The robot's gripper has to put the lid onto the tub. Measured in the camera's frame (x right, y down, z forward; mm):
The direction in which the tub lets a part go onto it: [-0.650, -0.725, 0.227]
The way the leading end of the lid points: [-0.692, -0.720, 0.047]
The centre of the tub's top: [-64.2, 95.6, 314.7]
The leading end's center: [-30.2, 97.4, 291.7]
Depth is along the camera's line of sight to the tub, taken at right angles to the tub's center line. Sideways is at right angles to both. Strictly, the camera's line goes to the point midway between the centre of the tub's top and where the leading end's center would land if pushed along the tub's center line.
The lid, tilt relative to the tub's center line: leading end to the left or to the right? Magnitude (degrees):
Left, 5°
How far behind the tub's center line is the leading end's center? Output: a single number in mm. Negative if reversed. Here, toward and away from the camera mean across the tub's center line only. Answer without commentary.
-23.6
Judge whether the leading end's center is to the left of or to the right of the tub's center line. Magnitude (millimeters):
Right, 17.7 mm
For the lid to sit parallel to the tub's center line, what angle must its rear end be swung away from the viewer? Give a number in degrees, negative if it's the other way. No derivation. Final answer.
-9
